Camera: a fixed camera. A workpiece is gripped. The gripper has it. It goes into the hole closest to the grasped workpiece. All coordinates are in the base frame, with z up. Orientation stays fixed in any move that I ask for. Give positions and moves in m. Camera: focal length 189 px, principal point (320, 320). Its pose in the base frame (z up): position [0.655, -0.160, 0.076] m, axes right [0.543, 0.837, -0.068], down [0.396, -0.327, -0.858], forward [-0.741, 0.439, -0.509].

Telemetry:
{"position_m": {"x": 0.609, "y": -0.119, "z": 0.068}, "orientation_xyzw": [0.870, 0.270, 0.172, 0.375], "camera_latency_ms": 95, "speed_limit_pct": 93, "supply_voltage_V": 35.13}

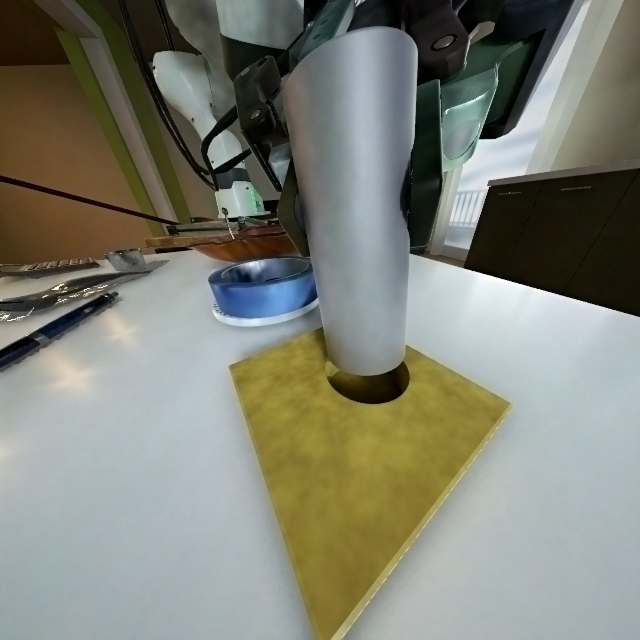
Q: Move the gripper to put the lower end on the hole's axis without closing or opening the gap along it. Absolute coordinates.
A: {"x": 0.613, "y": -0.122, "z": 0.068}
